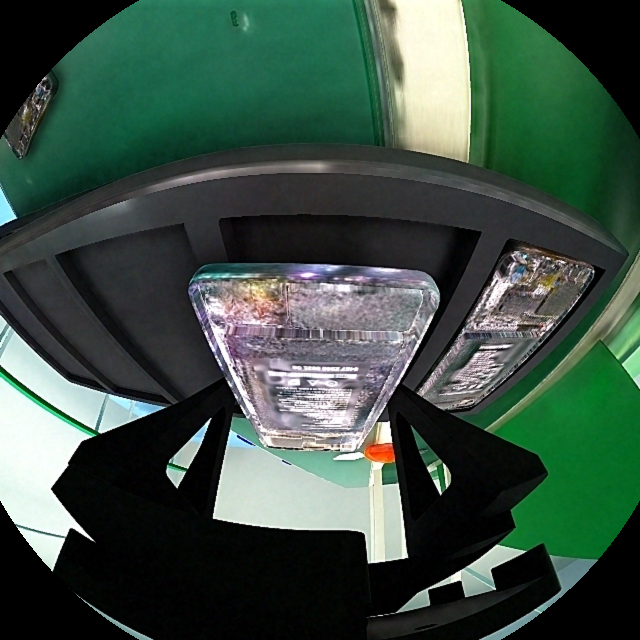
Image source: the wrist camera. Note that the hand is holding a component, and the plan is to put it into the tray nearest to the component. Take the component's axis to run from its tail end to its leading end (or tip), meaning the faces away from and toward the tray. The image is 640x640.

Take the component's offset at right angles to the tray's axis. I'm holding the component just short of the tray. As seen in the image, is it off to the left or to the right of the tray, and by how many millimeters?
To the left, 14.3 mm
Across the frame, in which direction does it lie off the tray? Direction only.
left
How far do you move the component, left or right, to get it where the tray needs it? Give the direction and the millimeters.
14.3 mm right
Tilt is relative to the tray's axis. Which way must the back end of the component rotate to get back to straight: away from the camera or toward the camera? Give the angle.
Away from the camera, 4°
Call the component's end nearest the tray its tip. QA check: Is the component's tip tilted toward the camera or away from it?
The tip is tilted 4° away from the camera.
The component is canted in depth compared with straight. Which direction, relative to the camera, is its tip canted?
Away from the camera
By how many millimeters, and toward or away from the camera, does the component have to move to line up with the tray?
2.3 mm toward the camera.
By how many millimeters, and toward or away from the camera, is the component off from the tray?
2.3 mm away from the camera.
